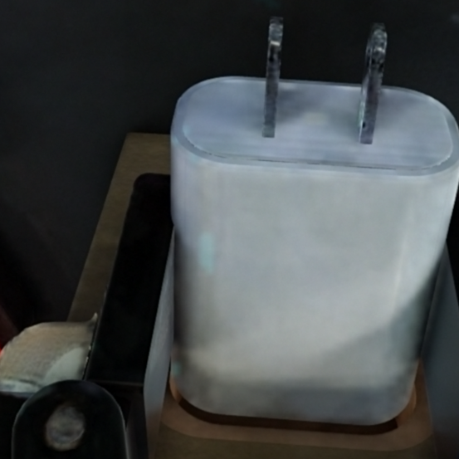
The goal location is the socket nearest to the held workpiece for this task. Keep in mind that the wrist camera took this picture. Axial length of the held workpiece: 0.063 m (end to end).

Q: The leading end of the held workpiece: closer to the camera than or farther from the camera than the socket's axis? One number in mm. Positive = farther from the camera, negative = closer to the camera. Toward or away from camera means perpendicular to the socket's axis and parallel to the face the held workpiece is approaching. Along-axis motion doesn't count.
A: 0

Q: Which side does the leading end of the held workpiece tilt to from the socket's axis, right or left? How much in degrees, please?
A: 1 degree left

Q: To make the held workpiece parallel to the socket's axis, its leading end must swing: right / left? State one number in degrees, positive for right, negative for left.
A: 1

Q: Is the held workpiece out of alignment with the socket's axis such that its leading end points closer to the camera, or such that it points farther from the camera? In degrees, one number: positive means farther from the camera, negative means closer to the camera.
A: 1

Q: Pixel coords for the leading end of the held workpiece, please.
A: (290, 363)

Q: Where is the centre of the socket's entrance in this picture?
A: (292, 368)

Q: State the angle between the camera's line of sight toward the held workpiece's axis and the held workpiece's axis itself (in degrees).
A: 42

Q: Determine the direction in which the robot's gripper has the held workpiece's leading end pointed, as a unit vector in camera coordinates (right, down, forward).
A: [-0.04, 0.85, 0.53]

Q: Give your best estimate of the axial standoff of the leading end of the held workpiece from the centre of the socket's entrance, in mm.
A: 1

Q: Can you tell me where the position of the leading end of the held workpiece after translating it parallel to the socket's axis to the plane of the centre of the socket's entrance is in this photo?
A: (290, 368)
